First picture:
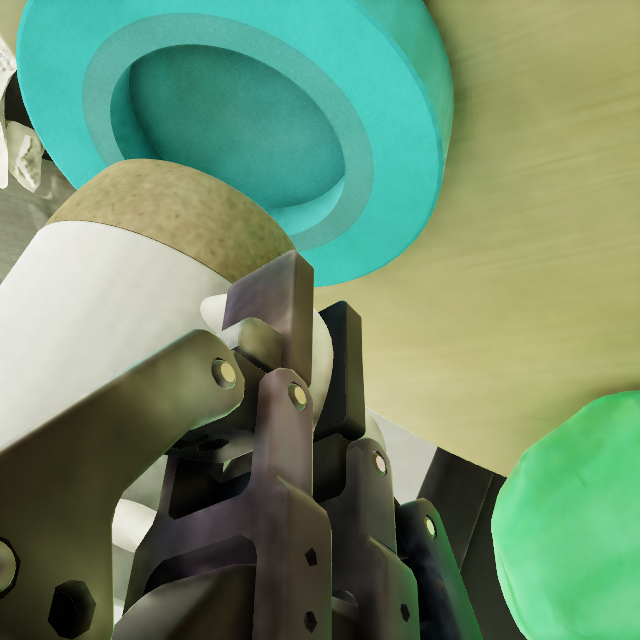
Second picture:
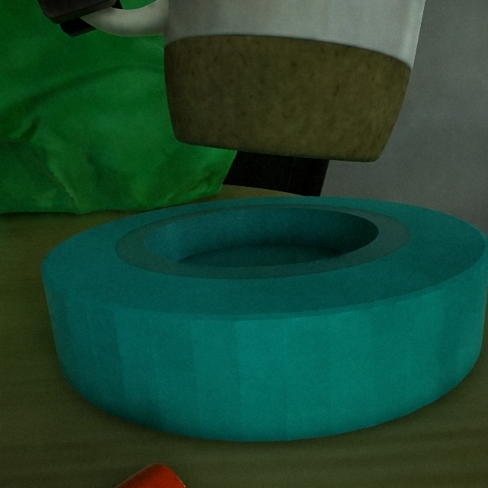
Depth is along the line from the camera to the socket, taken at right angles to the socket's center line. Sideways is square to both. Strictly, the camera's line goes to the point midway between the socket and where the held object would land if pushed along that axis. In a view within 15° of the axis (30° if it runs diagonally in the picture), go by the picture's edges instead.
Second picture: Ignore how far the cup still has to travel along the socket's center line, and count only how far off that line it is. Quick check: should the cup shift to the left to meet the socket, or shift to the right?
It should shift to the left.

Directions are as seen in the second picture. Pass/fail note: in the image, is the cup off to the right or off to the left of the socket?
Off to the right

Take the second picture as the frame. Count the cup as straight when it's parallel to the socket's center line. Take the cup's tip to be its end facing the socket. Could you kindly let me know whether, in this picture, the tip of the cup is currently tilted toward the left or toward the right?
The tip is tilted toward the left.

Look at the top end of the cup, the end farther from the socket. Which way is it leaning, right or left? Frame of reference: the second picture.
Right

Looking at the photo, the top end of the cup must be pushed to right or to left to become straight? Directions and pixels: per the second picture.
left

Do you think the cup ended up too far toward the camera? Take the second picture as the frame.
No

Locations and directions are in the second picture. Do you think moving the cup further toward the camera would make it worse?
No

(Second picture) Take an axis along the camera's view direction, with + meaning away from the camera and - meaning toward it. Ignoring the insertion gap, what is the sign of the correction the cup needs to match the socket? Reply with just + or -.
-

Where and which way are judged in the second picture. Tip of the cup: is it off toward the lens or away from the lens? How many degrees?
Toward the lens, 2°

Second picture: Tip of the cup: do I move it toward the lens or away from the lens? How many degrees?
Away from the lens, 2°

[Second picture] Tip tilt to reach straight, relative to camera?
2° away from the camera.
